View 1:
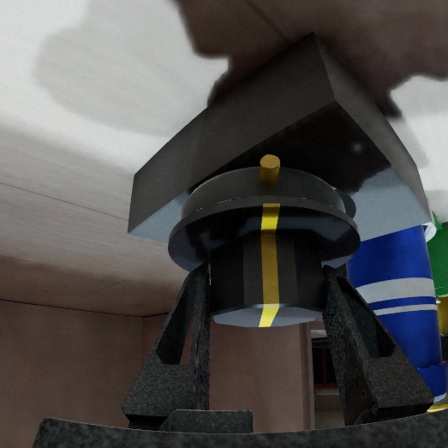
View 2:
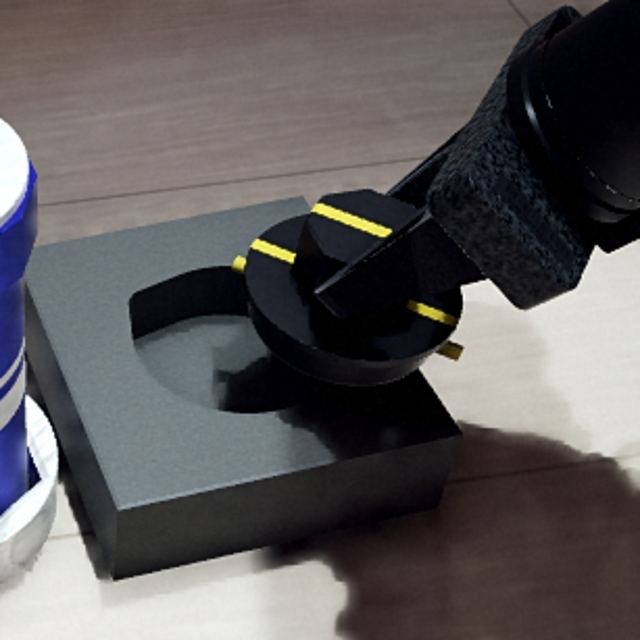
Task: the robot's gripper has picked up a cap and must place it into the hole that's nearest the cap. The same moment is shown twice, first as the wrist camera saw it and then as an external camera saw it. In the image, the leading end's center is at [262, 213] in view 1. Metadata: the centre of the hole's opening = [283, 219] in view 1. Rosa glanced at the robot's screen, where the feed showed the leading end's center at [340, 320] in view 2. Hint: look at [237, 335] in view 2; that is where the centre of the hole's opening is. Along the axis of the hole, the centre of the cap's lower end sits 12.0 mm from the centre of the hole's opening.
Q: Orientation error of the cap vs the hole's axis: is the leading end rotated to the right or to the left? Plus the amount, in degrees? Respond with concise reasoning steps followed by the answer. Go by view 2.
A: Leading end at [340, 320]
30 mm back along its center line: [359, 261]
If it were straight, that would be at [353, 260]
The difference has a component of 6.1 px to the right
At about 2.91 px/mm, that's 6.1 / 2.91 = 2.1 mm
Its rear end leans asin(2.1 / 30) = 4° that way, so its leading end points to the left
Answer: left, 4°
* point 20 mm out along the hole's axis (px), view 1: [286, 253]
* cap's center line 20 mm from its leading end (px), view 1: [264, 255]
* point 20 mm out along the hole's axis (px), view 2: [243, 297]
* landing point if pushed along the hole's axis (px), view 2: [334, 343]
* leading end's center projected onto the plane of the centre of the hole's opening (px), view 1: [261, 189]
